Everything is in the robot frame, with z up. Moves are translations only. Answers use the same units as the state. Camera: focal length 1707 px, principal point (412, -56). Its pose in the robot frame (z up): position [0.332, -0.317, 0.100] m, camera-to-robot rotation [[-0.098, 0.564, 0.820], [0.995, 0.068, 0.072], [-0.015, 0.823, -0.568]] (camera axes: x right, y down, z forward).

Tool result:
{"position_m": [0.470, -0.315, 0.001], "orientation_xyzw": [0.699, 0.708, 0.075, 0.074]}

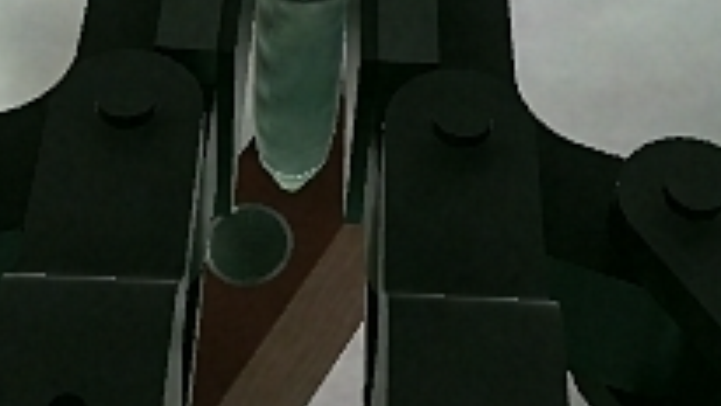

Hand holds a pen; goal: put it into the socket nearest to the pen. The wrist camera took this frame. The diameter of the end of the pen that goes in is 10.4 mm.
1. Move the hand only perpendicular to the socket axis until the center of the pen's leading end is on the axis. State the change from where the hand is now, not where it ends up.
[0.001, -0.007, 0.000]
